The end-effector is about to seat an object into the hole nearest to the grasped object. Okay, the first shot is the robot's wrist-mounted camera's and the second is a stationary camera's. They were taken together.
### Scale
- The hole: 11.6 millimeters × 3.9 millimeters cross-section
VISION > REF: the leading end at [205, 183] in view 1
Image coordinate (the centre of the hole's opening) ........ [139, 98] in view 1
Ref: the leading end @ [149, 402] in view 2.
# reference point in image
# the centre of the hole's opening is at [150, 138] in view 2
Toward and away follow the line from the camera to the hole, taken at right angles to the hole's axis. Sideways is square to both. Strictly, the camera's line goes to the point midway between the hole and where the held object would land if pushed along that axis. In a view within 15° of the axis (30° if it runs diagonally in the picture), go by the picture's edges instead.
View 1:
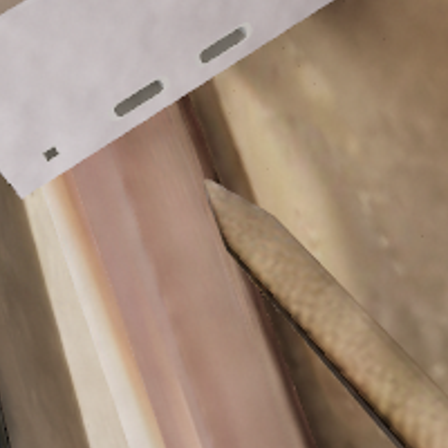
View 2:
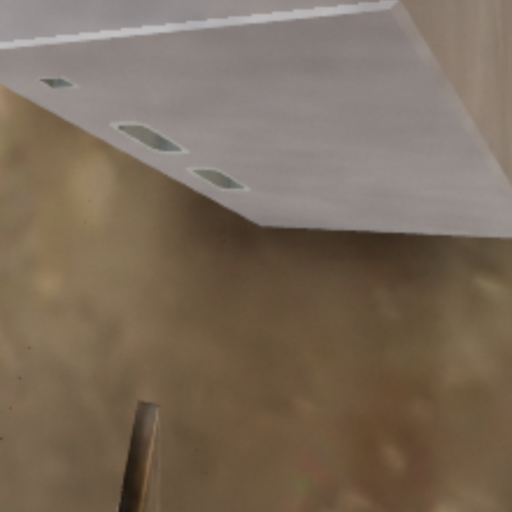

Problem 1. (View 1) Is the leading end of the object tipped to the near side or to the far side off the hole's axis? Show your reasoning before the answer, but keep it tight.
If it were straight, the object would be seen about 55° from end-on
It's seen about 58° from end-on
Its rear end leans 58 - 55 = 3° to the far side, so its leading end points to the near side
So: near side
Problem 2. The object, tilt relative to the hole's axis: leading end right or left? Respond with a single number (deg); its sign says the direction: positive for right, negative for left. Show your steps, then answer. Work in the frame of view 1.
Leading end at [205, 183]
50 mm back along its center line: [391, 387]
If it were straight, that would be at [377, 393]
The difference has a component of 14.6 px right
At about 6.58 px/mm, that's 14.6 / 6.58 = 2.2 mm
Its rear end leans asin(2.2 / 50) = 3° that way, so its leading end points left
So: -3
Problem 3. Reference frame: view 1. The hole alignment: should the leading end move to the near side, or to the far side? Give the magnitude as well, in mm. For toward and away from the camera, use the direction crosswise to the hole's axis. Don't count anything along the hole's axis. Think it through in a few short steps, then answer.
View 1: leading end at [205, 183], hole at [139, 98]
View 2: leading end at [149, 402], hole at [150, 138]
Let g be the gap along the axis, d the offset away from view 1's camera, and s the offset to the right in view 1
s ≈ -0.6 mm
In view 1 it looks 19.2 mm out along the axis: 0.74 g + 0.68 d = 19.2
In view 2 it looks 2.9 mm across the axis (right is positive): -0.79 d + 0.61 s = 2.9
Solving: g = 29.7 mm, d = -4.1 mm
So: far side, 4.1 mm
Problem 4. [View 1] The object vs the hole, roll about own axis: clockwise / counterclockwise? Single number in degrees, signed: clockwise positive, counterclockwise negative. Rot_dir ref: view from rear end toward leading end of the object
+14
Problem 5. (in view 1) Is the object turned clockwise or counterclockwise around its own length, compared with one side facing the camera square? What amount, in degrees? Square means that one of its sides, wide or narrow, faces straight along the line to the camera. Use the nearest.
clockwise, 25 degrees
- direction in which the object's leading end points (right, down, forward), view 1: [-0.61, -0.64, 0.46]
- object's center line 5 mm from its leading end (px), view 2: [143, 451]
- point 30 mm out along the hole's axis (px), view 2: [121, 399]
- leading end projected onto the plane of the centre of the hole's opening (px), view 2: [176, 135]
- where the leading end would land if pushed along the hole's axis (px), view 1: [127, 88]
